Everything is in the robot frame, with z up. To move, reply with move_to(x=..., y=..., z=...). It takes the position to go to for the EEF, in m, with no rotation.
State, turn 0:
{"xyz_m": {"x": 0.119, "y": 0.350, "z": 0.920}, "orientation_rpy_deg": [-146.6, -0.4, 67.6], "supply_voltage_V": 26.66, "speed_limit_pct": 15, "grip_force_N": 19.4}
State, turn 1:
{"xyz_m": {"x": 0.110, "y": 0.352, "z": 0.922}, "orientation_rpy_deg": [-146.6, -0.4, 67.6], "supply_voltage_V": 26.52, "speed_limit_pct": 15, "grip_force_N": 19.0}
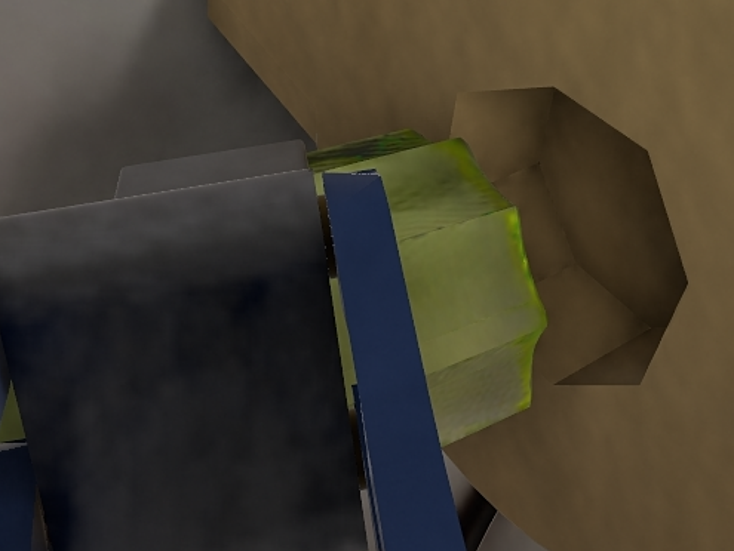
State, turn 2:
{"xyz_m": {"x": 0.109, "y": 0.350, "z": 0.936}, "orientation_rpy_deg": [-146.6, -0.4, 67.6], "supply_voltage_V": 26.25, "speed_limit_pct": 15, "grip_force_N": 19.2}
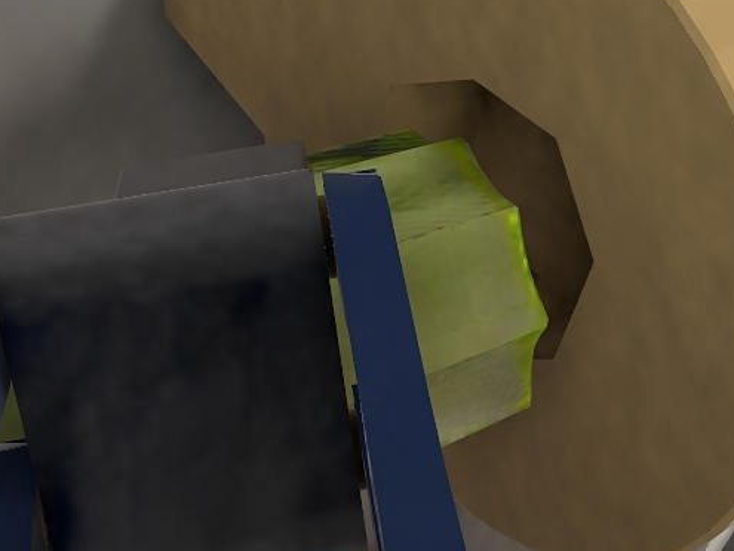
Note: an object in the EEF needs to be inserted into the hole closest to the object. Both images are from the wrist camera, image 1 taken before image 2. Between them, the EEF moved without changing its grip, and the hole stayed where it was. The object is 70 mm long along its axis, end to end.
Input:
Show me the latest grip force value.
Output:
19.2 N
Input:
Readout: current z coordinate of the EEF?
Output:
0.936
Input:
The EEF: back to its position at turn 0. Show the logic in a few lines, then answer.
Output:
Now at {"x": 0.109, "y": 0.350, "z": 0.936}
Move by {"x": 0.010, "y": 0.000, "z": -0.016}
x: 0.109 + 0.010 = 0.119
y: 0.350 + 0.000 = 0.350
z: 0.936 - 0.016 = 0.920
Answer: move_to(x=0.119, y=0.350, z=0.920)
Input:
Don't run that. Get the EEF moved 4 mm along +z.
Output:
move_to(x=0.109, y=0.350, z=0.940)
